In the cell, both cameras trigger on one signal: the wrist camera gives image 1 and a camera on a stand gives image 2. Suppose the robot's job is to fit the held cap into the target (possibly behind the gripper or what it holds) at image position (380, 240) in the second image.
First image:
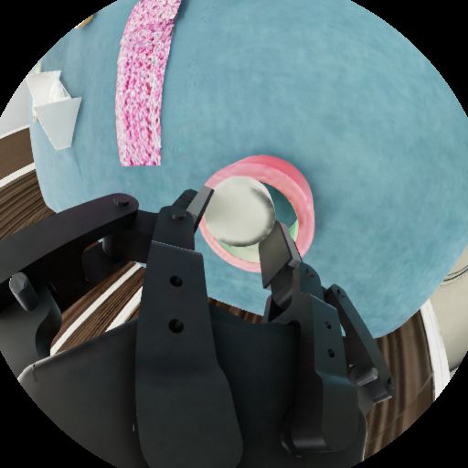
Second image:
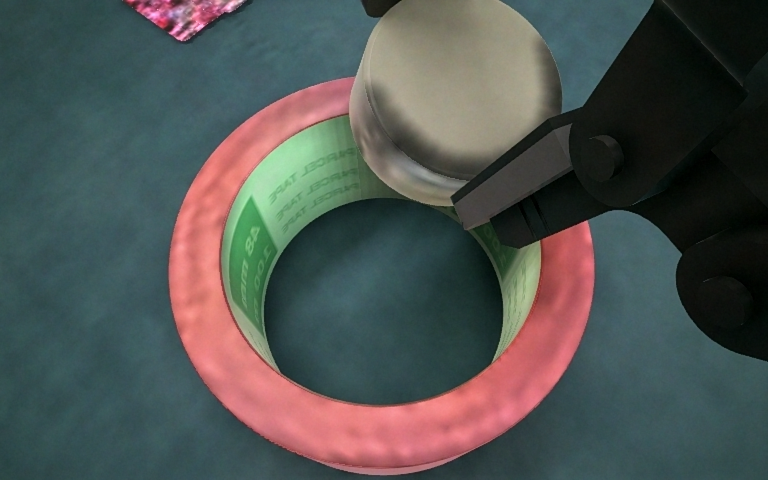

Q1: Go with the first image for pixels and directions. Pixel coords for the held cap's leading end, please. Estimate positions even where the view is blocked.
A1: (240, 205)
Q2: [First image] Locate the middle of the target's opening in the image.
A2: (250, 226)
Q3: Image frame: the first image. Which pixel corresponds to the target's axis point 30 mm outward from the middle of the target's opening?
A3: (237, 247)
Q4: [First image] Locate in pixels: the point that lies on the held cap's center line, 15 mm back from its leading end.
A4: (240, 216)
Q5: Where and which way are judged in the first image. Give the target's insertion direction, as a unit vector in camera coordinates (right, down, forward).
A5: [0.35, -0.51, 0.78]
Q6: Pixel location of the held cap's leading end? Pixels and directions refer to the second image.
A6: (438, 119)
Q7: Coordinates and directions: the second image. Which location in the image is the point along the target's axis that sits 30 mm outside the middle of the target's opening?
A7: (377, 174)
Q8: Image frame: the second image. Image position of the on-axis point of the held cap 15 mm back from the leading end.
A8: (462, 87)
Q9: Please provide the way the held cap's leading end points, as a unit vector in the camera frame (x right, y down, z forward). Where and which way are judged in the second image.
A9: [-0.21, 0.21, 0.95]
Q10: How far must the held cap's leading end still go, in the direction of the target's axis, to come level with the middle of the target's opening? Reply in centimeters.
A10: 1.78 cm
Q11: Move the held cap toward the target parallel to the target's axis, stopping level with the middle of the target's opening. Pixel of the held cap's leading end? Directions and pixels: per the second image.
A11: (433, 162)
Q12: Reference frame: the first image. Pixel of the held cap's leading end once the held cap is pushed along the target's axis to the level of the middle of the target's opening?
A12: (248, 196)
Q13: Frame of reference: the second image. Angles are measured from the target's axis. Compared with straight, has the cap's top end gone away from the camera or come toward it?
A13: Toward
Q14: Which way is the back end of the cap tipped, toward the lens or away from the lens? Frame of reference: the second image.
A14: Toward the lens
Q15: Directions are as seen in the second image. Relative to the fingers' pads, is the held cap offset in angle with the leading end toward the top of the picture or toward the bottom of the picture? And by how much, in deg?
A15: 0°
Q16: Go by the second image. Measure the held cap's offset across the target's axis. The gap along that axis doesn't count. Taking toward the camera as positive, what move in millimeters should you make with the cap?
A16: 22.1 mm
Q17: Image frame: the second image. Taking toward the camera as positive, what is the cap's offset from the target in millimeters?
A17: -22.1 mm
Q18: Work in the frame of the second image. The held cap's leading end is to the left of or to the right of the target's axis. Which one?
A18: Right
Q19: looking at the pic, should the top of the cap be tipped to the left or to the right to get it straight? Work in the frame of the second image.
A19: left
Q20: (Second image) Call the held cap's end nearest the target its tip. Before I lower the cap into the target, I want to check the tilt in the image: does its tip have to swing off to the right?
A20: Yes
